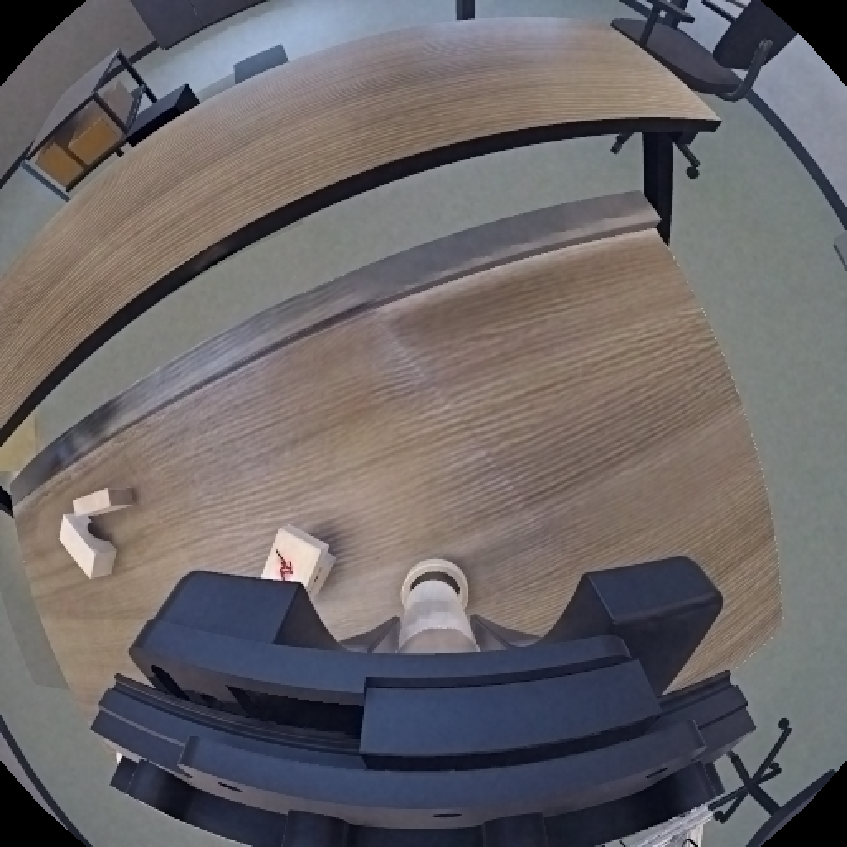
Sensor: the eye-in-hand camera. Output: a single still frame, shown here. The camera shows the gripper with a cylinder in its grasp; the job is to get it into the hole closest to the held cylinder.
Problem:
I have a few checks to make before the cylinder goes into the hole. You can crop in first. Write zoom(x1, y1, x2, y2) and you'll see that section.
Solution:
zoom(360, 510, 560, 710)
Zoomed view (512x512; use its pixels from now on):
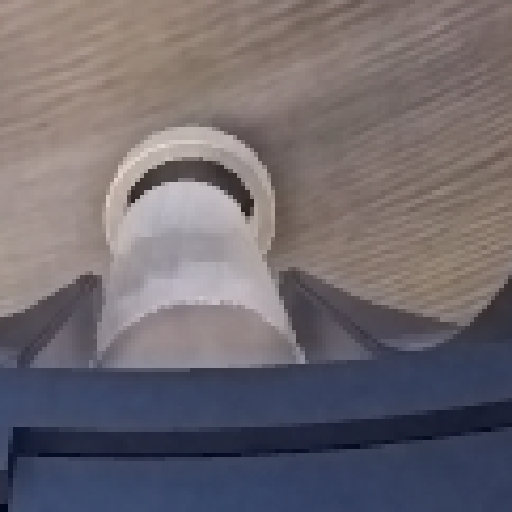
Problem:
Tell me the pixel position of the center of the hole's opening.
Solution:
(189, 220)
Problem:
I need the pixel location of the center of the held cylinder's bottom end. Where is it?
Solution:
(184, 244)
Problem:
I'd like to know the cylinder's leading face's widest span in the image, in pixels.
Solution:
135
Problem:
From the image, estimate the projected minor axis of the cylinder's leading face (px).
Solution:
125
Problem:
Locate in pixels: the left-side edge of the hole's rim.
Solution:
(120, 213)
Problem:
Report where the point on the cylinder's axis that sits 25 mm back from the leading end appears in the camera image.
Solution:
(187, 273)
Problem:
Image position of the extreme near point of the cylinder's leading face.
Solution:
(190, 180)
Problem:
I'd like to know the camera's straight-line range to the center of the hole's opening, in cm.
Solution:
24.1 cm
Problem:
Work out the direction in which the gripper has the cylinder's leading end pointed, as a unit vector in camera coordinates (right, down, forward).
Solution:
[0.01, 0.24, 0.97]
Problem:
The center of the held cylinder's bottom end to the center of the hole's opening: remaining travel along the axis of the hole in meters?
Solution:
Can't tell exactly at this size: about 0.0080 to 0.0330 m. A closer look would settle it.
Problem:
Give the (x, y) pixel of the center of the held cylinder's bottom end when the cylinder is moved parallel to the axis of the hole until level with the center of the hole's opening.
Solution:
(187, 214)
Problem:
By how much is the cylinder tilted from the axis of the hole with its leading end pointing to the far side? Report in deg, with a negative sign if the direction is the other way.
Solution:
7
